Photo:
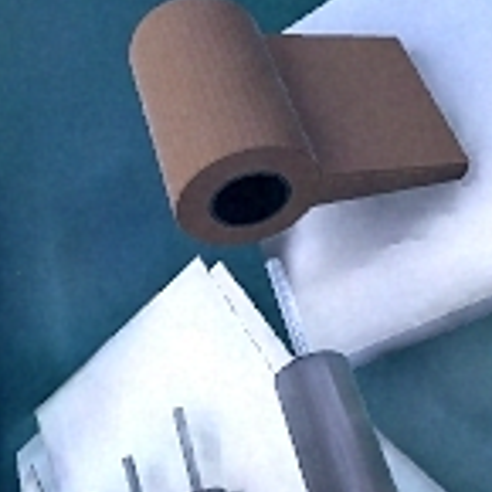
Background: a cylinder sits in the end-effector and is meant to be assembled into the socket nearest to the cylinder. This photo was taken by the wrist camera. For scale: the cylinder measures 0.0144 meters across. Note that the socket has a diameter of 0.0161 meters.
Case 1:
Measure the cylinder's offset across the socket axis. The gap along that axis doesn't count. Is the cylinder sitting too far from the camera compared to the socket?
Yes
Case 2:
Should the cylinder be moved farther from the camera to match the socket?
No
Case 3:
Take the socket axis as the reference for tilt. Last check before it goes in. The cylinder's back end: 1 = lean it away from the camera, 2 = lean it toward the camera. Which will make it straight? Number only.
1
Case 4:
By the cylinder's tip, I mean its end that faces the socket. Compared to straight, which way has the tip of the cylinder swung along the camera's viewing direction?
Away from the camera
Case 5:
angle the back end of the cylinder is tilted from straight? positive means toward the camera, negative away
+4.9°
